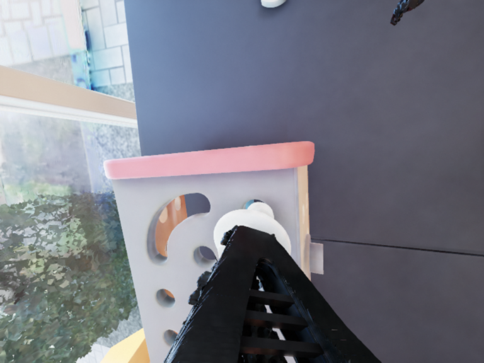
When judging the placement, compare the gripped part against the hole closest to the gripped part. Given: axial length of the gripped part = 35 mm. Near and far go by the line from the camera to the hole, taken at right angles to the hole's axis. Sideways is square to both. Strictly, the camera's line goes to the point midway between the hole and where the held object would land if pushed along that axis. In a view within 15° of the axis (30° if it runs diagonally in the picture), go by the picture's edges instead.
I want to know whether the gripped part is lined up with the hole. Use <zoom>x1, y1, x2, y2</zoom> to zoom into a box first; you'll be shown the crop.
<zoom>210, 150, 310, 250</zoom>
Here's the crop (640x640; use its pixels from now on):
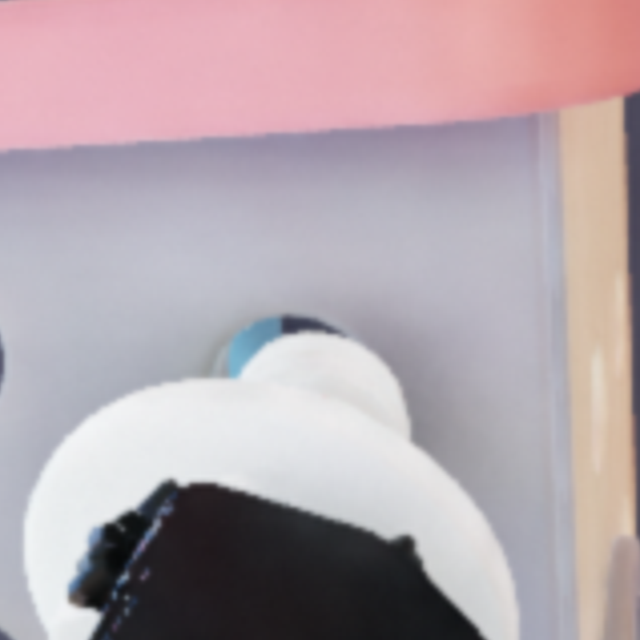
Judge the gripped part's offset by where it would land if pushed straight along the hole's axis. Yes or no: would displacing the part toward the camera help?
No
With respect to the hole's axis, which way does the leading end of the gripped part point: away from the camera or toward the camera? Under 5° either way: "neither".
toward
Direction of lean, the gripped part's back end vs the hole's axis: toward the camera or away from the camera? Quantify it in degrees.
away, 14°
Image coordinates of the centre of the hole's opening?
[292, 400]
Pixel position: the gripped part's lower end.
[326, 393]
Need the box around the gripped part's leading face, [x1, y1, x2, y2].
[249, 324, 405, 458]
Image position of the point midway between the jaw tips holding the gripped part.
[201, 632]
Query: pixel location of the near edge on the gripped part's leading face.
[354, 332]
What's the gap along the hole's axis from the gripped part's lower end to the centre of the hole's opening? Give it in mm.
3 mm
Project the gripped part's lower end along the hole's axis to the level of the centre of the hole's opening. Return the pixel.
[331, 381]
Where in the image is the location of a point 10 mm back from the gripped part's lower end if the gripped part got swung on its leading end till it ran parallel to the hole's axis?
[308, 437]
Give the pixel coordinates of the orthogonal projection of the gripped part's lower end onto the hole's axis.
[286, 412]
